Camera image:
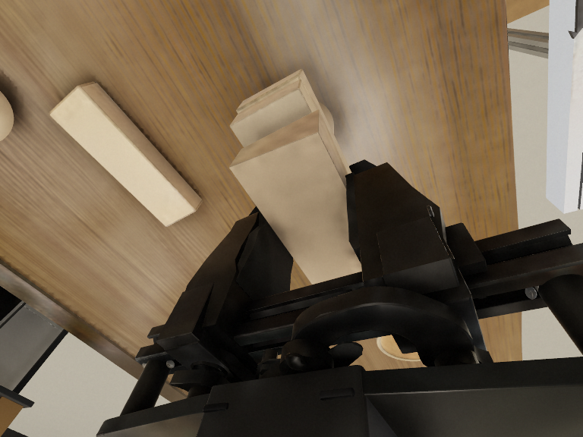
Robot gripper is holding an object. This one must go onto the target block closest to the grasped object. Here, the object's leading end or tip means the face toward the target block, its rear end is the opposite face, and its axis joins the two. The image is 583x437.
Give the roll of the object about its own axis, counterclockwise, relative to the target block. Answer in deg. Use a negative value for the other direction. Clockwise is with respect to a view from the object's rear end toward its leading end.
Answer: -1
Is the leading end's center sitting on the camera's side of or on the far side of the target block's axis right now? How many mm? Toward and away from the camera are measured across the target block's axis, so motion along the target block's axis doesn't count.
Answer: far side, 2.2 mm
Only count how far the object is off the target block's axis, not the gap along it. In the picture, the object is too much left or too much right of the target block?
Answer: Too much right
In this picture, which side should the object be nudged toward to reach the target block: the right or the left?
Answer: It should be nudged toward the left.
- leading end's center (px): (318, 203)
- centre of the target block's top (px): (301, 175)
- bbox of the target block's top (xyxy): [227, 84, 365, 240]
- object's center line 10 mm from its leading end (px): (318, 219)
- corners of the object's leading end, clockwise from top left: (241, 148), (318, 108), (383, 249), (318, 268)
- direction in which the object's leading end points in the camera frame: [0.11, -0.58, 0.81]
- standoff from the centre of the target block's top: 15.6 mm
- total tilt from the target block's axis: 1°
